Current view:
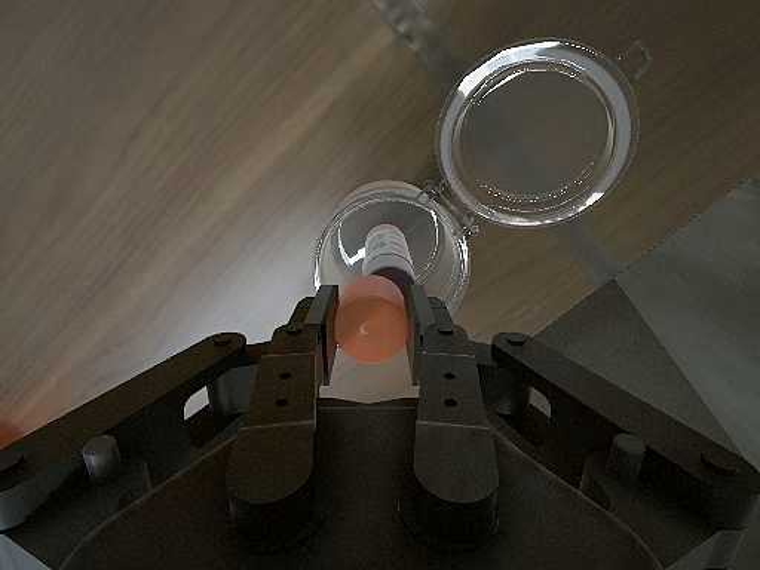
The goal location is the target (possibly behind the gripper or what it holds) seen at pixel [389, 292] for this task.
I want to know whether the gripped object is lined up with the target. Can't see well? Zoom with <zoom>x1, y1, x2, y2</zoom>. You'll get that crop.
<zoom>320, 170, 480, 330</zoom>
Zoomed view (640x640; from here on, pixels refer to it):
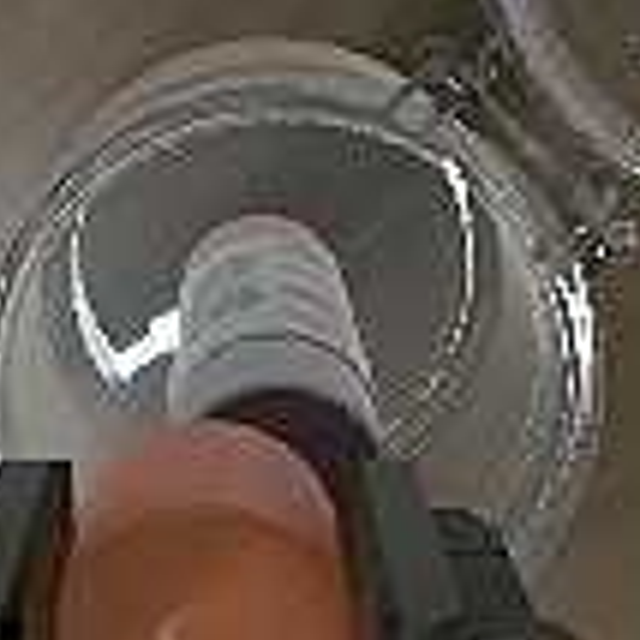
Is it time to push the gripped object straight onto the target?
No. Move the gripped object 7.8 mm right and 1.8 mm towards the camera. Then guide it straight on.
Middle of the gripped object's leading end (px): x=207, y=546
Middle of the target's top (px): x=279, y=489
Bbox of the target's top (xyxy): [165, 380, 393, 594]
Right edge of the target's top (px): x=393, y=486
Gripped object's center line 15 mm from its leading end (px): x=205, y=605
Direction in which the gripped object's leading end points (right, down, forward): [-0.01, -0.32, 0.95]
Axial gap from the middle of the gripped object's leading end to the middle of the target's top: 11.6 mm
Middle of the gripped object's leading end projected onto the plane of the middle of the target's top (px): x=208, y=507
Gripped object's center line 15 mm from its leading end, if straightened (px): x=205, y=605
